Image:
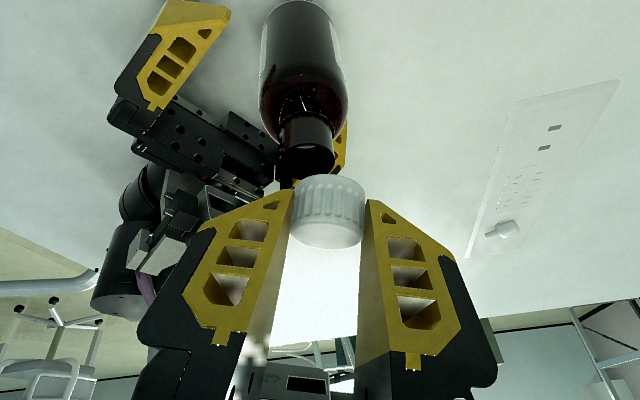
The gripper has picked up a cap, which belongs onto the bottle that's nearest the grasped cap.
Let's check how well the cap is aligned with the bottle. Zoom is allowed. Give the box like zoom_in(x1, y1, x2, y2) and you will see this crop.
zoom_in(240, 90, 420, 270)
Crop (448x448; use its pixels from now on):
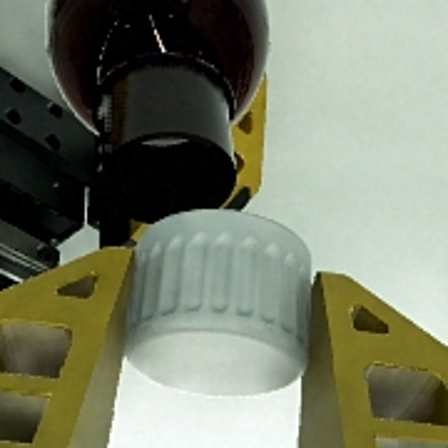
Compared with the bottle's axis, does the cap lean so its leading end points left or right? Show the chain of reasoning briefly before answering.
Leading end at (223, 258)
20 mm back along its center line: (214, 367)
If it were straight, that would be at (235, 362)
The difference has a component of 21.2 px left
At about 6.39 px/mm, that's 21.2 / 6.39 = 3.3 mm
Its tail end leans asin(3.3 / 20) = 9° that way, so its leading end points right
Answer: Right
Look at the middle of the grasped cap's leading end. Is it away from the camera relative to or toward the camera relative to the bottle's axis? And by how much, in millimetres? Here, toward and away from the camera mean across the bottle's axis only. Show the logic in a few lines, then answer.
Leading end at (223, 258), bottle at (168, 181)
Gap along the axis ≈ 20.0 mm
Pushed straight on, it lands at (213, 171)
Its miss has a component of 6.0 px toward the camera
Scale that way ≈ 3.66 px/mm
Offset = 6.0 / 3.66 = 1.6 mm
Answer: Toward, 1.6 mm
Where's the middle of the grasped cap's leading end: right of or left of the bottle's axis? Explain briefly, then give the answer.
Leading end at (223, 258), bottle at (168, 181)
Gap along the axis ≈ 20.0 mm
Pushed straight on, it lands at (213, 171)
Its miss has a component of 46.4 px right
Scale that way ≈ 5.4 px/mm
Offset = 46.4 / 5.4 = 8.6 mm
Answer: Right
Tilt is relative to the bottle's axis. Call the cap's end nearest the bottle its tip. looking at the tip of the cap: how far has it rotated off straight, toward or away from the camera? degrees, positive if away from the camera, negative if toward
-5°
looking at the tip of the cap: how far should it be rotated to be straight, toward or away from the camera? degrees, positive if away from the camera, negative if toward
+5°
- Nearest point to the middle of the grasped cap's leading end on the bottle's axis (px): (173, 268)
